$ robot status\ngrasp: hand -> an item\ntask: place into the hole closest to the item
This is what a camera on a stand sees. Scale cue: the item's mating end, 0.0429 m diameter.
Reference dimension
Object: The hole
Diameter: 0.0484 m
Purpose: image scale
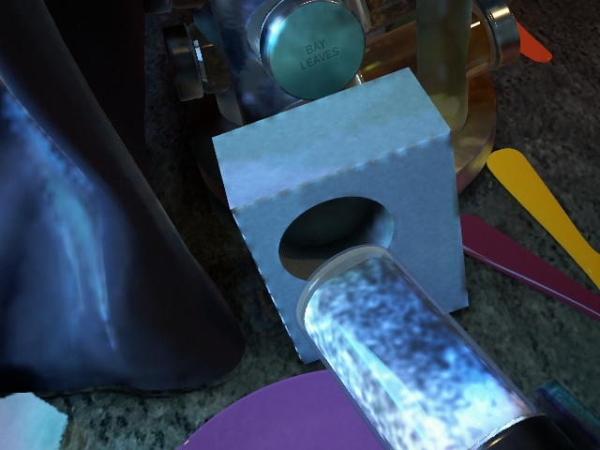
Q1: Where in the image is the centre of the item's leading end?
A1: x=343, y=287

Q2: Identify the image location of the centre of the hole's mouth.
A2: x=336, y=241

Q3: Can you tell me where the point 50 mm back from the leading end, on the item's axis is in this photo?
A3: x=428, y=392

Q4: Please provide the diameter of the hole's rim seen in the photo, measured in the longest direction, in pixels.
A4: 120 px

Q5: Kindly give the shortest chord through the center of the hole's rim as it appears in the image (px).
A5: 79 px

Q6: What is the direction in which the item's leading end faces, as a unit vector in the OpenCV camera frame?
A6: [-0.49, -0.59, 0.64]

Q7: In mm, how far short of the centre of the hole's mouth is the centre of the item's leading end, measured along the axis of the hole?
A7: 32.1 mm

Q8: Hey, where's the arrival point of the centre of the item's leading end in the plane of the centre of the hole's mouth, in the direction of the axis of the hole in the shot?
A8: x=319, y=226

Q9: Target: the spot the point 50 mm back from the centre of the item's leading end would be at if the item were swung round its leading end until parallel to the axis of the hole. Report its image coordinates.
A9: x=389, y=408

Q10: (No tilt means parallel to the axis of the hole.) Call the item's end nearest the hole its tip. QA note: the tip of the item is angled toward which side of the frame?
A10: Left

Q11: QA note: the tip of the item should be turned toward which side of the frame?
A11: Right

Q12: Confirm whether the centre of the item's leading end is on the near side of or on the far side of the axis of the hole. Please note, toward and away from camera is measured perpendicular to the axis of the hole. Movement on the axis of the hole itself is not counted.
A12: near side

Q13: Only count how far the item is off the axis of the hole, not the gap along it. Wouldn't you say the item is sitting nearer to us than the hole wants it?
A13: Yes
